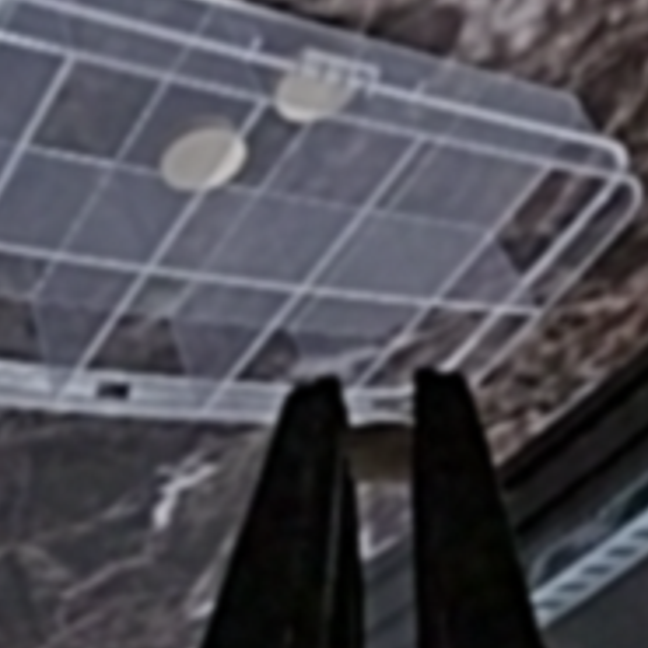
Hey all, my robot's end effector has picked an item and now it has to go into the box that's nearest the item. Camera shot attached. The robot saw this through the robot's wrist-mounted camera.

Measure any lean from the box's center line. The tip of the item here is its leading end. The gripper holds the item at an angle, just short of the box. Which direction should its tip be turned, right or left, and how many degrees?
Left, 21.6 degrees
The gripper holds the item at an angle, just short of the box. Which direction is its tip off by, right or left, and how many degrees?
Right, 21.6 degrees
